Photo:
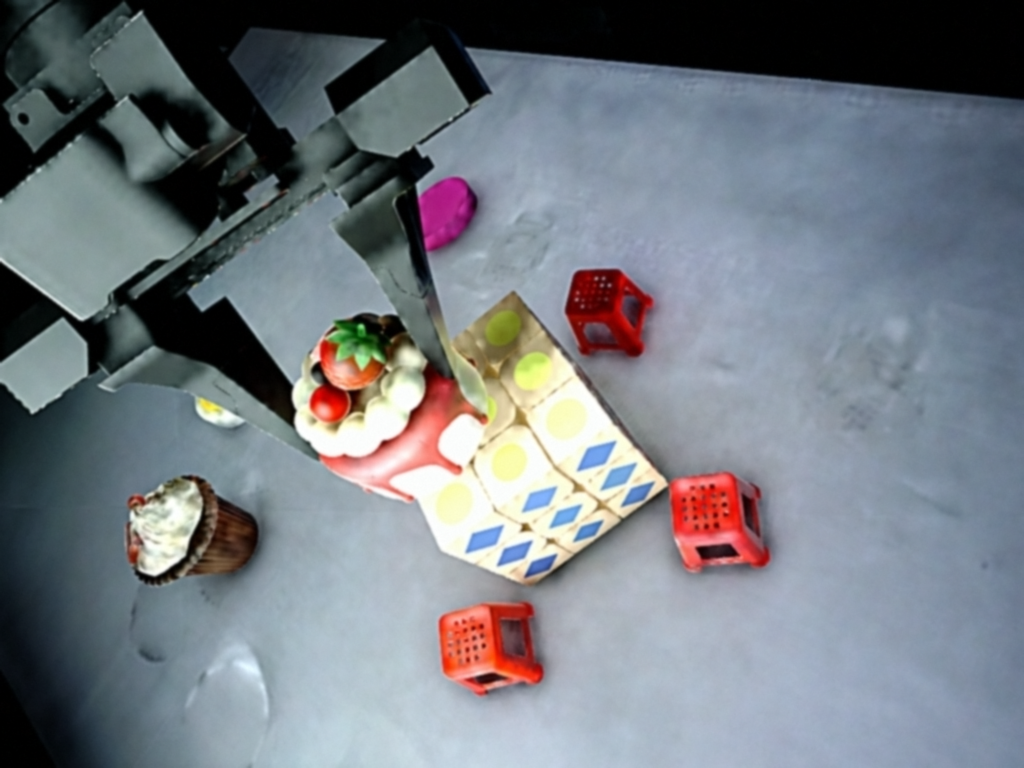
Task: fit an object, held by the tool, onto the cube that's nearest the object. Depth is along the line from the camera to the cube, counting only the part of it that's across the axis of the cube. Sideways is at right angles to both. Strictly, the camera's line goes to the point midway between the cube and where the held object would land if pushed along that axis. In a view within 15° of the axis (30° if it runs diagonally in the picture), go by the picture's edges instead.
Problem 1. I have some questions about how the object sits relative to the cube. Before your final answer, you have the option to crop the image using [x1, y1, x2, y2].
[160, 218, 710, 768]
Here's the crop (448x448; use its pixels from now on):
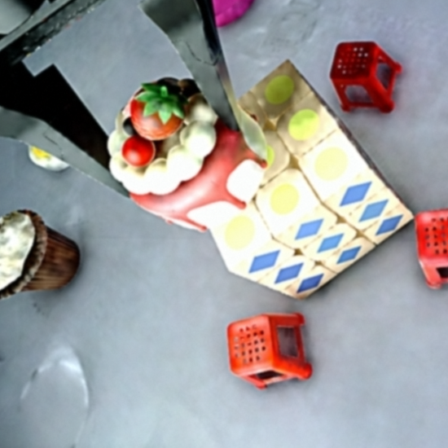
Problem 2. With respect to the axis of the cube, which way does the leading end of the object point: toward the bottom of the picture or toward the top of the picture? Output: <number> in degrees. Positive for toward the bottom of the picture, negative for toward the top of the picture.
-0.1
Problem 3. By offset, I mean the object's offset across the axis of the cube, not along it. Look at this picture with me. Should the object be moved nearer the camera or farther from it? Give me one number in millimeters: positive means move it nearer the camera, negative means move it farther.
+6.0 mm
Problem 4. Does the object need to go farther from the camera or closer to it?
Closer to the camera, by 6.0 mm.
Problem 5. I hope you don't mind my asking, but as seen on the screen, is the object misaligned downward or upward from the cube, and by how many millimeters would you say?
Downward, 18.4 mm
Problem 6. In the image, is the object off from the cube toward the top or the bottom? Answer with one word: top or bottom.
bottom
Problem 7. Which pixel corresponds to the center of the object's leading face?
[210, 165]
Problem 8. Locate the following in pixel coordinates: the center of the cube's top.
[260, 157]
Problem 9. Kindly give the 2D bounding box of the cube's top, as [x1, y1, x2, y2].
[171, 56, 369, 272]
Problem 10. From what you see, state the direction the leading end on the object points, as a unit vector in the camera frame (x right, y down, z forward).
[0.44, 0.40, 0.80]
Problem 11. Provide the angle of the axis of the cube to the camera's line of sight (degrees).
36.9
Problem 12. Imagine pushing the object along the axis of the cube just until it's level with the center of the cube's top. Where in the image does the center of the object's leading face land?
[233, 180]
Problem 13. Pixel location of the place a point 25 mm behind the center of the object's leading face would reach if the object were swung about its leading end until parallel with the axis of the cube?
[181, 146]
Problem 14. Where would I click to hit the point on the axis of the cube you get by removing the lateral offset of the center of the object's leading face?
[239, 140]
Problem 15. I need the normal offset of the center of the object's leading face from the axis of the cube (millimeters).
19.3
